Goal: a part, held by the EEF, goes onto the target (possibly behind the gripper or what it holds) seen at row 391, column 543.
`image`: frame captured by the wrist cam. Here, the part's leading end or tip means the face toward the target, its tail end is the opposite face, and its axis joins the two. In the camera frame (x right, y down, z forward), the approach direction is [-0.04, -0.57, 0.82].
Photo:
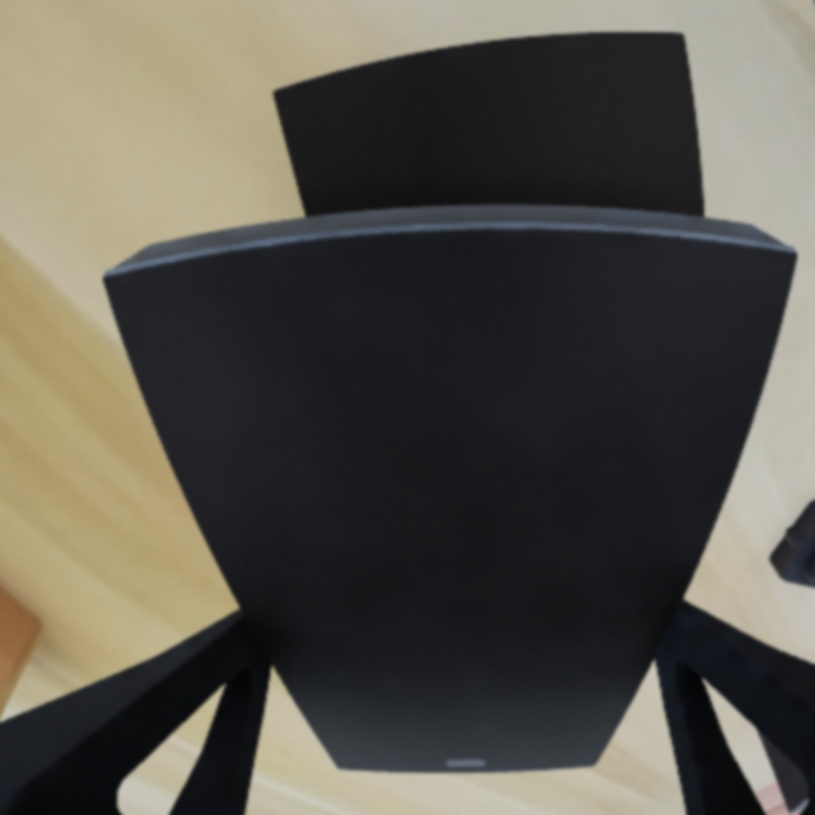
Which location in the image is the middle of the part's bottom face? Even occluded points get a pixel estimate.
[461, 599]
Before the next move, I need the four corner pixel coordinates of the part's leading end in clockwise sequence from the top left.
[147, 244], [752, 223], [591, 731], [341, 734]
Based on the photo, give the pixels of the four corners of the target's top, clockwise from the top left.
[269, 89], [686, 30], [687, 587], [435, 635]
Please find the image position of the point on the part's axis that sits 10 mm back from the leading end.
[461, 637]
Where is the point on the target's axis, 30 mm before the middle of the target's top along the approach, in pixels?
[571, 457]
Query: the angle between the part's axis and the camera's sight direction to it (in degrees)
53
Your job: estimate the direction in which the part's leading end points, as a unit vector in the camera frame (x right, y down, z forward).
[0.01, -0.66, 0.76]
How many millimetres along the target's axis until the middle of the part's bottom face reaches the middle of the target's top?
35.0 mm
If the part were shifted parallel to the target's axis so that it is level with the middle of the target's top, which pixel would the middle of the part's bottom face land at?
[454, 504]
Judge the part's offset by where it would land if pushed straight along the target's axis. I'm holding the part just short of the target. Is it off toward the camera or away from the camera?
It's off away from the camera.
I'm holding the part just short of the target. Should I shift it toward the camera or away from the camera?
I should shift it toward the camera.
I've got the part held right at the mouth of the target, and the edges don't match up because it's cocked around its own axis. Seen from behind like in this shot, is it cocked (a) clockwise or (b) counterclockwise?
a
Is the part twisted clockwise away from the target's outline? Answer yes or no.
Yes
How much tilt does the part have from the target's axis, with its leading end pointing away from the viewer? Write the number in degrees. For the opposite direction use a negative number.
-5
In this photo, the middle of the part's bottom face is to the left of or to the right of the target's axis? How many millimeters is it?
28.3 mm left
